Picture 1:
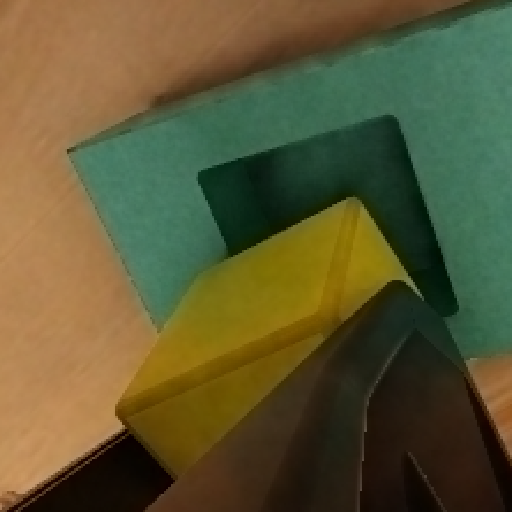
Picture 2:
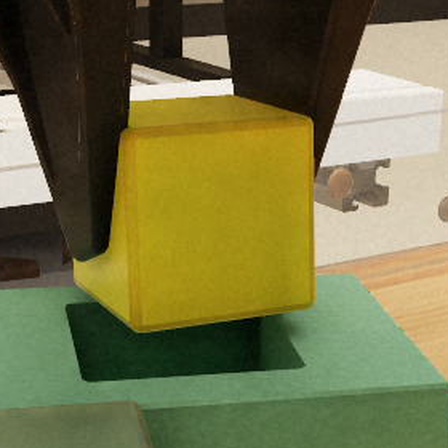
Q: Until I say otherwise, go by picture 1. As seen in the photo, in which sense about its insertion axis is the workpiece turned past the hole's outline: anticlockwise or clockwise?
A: anticlockwise

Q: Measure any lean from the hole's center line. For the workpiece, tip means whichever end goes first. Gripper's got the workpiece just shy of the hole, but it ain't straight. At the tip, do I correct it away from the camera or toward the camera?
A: Away

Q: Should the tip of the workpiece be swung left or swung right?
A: It should be swung right.

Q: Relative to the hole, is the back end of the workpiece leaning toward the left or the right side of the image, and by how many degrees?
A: Toward the right side, 4 degrees

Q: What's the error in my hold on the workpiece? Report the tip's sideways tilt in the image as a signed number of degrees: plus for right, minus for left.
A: -4°

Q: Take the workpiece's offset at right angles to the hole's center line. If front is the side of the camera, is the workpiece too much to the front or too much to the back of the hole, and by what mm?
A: Too much to the back, 9.7 mm.

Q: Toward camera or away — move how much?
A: 9.7 mm toward the camera.

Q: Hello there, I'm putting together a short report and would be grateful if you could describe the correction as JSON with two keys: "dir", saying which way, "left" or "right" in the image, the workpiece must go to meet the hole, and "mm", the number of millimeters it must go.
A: {"dir": "left", "mm": 3.5}

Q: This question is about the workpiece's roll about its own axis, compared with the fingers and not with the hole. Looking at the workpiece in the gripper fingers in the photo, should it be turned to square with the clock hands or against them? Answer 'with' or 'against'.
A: against
